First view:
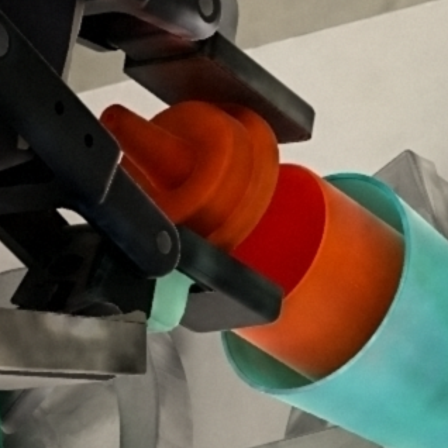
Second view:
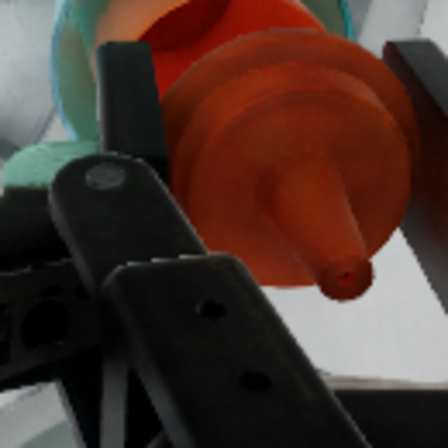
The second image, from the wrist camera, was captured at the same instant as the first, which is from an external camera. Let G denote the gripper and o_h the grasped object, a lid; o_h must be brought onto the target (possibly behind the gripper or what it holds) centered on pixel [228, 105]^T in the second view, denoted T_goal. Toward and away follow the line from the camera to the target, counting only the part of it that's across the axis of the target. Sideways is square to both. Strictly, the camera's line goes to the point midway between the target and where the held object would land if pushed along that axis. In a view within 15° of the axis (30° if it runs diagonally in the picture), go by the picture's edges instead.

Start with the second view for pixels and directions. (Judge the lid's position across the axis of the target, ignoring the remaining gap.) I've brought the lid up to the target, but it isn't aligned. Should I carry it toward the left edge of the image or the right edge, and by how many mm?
The left edge, 2.4 mm
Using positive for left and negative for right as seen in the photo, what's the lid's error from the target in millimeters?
-2.4 mm
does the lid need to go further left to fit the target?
yes
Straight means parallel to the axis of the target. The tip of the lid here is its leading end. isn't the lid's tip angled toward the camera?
yes
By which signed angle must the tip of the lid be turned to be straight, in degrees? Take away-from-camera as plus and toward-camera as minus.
+5°
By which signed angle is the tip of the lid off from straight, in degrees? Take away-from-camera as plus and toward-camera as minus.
-5°
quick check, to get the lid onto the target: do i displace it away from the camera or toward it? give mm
toward the camera, 2.0 mm
